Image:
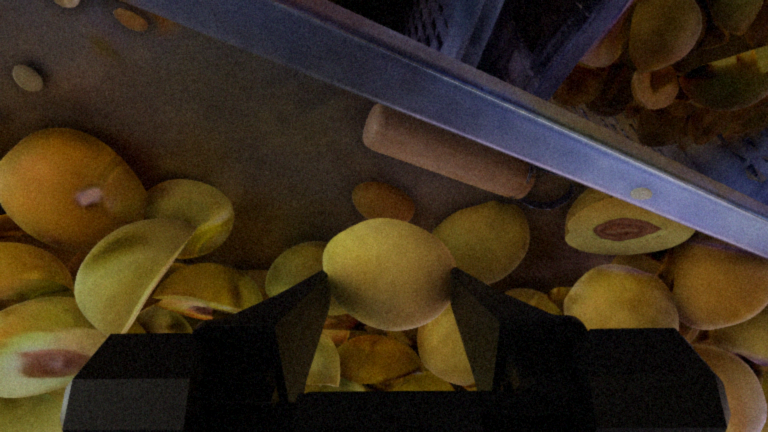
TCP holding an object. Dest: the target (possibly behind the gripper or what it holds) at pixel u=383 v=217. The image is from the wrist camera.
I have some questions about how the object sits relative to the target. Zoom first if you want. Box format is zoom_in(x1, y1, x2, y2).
zoom_in(230, 120, 450, 340)
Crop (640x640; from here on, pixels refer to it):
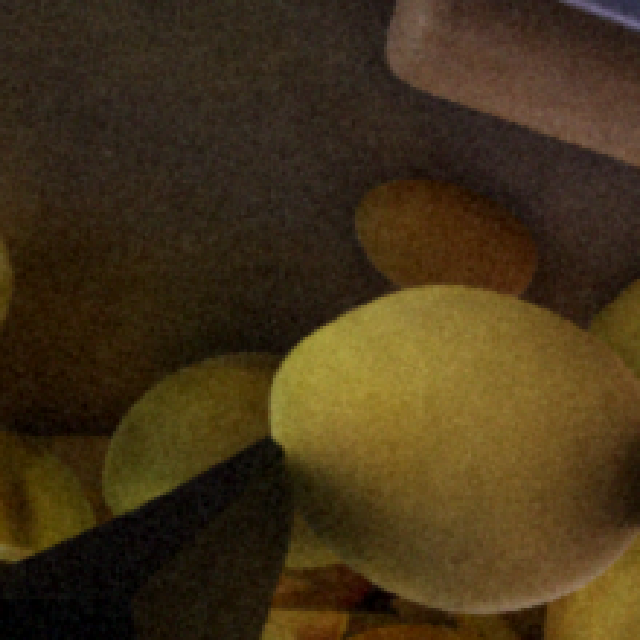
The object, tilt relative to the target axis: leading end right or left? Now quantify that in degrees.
0°
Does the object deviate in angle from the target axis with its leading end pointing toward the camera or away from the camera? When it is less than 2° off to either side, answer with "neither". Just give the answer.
Away
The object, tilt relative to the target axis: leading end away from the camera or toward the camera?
Away
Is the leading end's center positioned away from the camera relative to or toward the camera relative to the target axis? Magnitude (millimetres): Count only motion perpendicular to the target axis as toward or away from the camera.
Toward, 5.5 mm
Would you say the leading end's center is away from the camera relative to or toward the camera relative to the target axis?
Toward
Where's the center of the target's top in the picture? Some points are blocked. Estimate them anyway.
(446, 283)
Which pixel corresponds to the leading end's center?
(466, 436)
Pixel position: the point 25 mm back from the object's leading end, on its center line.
(470, 543)
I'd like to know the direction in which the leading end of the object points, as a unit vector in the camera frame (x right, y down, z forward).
[-0.01, -0.57, 0.82]
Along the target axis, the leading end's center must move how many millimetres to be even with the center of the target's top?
43.3 mm
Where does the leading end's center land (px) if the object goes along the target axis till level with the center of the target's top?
(459, 263)
